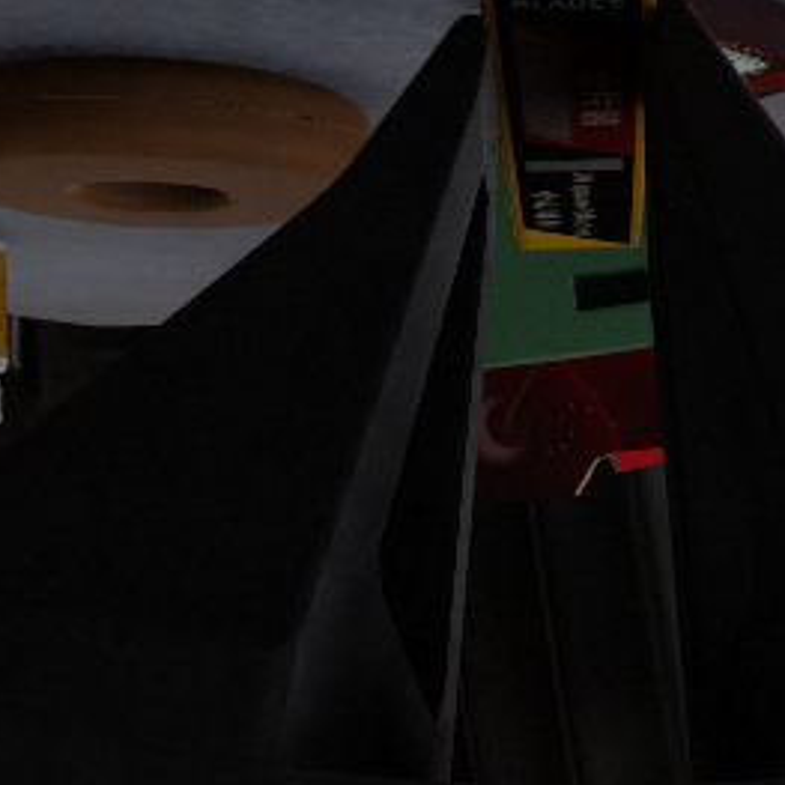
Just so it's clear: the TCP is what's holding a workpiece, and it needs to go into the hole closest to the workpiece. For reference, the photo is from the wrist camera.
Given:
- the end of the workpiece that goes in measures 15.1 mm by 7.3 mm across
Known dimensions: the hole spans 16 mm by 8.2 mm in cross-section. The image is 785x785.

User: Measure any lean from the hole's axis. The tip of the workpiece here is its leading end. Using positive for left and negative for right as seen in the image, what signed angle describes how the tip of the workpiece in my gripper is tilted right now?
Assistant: 2°
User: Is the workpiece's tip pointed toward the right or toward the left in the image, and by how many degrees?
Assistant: Toward the left, 2°
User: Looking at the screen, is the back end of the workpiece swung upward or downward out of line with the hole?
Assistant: upward
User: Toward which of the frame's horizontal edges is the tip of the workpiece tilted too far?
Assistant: Toward the bottom edge
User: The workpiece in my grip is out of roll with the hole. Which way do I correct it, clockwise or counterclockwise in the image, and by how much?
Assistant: Counterclockwise, by 6°.
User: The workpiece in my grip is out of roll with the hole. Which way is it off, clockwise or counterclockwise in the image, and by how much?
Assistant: Clockwise, by 6°.
